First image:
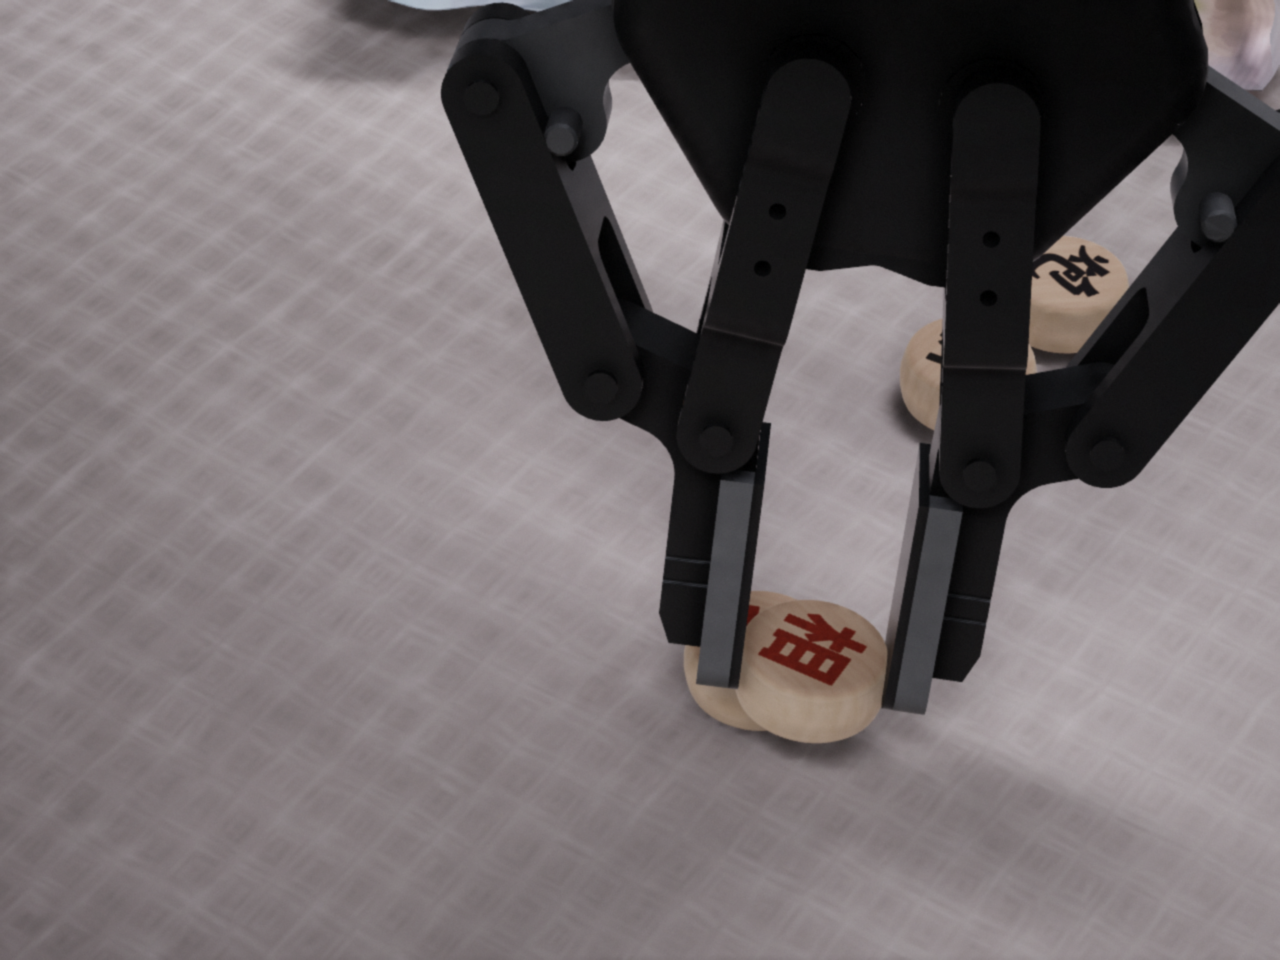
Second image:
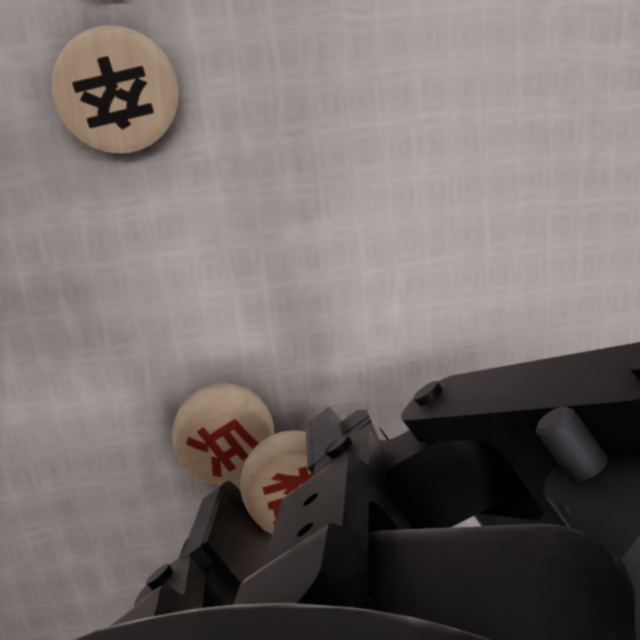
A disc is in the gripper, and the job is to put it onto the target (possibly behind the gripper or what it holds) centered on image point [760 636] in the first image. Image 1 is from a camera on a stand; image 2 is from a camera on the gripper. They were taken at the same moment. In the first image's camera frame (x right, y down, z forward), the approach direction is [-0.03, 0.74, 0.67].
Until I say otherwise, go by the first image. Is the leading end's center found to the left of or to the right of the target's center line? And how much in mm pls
8.2 mm right
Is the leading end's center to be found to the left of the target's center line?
No
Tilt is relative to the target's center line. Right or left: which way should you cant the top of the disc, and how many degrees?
Left, 3 degrees
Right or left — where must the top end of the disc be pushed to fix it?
It must be pushed to the left.
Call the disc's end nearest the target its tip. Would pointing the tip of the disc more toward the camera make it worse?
Yes
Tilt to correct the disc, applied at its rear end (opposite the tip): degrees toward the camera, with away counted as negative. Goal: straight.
3°
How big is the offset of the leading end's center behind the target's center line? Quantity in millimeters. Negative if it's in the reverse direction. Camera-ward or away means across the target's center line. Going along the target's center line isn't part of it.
-14.9
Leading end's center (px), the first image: [807, 695]
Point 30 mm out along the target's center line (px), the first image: [770, 501]
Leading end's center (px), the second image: [290, 472]
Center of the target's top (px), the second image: [224, 445]
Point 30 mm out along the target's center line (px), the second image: [228, 522]
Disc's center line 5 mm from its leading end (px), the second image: [293, 482]
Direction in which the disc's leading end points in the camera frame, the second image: [-0.16, -0.30, 0.94]
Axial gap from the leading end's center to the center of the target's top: 2.7 mm
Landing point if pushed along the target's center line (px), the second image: [289, 466]
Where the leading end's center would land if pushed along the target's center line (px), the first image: [806, 707]
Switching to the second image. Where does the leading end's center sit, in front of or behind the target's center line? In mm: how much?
8.5 mm behind
